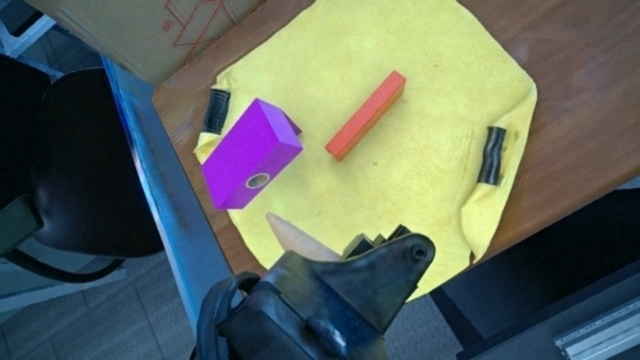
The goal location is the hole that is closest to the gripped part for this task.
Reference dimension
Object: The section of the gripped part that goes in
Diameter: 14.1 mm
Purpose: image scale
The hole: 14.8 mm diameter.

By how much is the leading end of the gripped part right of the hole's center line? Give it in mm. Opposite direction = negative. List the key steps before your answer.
Leading end at (267, 213), hole at (257, 181)
Gap along the axis ≈ 27.5 mm
Pushed straight in, it lands at (252, 180)
Its miss has a component of 4.5 px left
Scale that way ≈ 1.43 px/mm
Offset = 4.5 / 1.43 = 3.1 mm
=> -3.1

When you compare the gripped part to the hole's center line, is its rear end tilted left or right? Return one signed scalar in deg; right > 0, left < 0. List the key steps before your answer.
Leading end at (267, 213)
30 mm back along its center line: (297, 245)
If it were straight, that would be at (284, 254)
The difference has a component of 15.0 px right
At about 1.63 px/mm, that's 15.0 / 1.63 = 9.2 mm
Its rear end leans asin(9.2 / 30) = 18° that way, so its leading end points left
=> 18
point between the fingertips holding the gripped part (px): (337, 282)
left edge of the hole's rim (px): (248, 185)
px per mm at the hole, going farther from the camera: 0.7
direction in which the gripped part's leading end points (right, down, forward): [-0.70, -0.63, 0.33]
